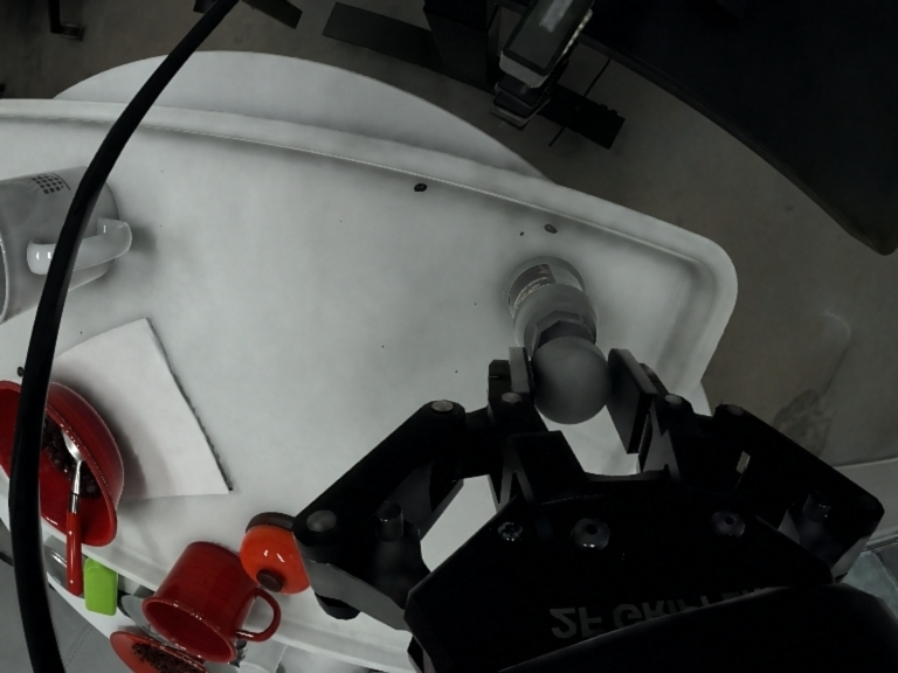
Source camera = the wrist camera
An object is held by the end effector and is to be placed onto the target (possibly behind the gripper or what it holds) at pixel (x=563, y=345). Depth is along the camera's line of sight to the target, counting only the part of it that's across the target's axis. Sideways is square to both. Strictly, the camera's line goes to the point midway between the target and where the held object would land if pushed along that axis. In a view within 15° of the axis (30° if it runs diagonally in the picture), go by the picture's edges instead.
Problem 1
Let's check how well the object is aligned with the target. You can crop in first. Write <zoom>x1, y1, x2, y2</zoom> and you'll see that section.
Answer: <zoom>470, 310, 620, 460</zoom>
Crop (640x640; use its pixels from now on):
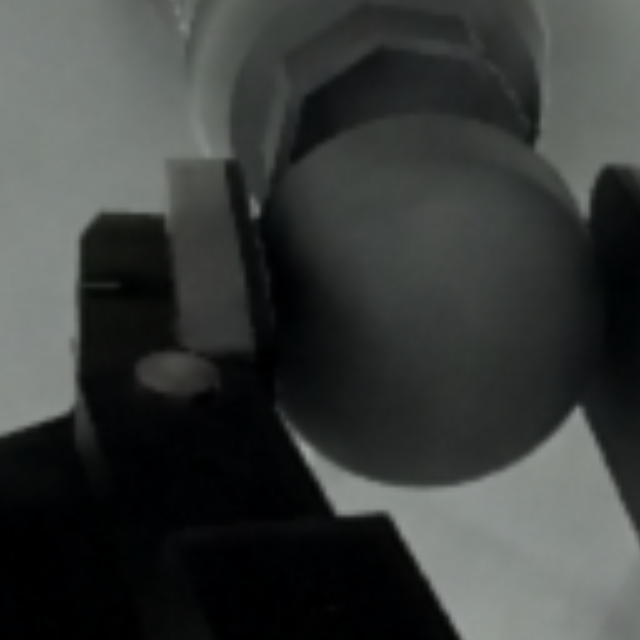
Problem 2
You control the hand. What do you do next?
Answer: Tilt the object's rear end 3° to the left and 7° further from the camera, pivoting on its leading end. Shift the object 3 mm to the right and 3 mm nearer to the camera. Then push it straight on.
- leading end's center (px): (416, 290)
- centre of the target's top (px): (400, 153)
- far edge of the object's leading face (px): (471, 444)
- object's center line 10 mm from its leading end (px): (437, 332)
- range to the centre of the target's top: 18.9 cm
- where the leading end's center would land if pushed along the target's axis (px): (381, 185)
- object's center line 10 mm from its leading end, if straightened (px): (435, 347)
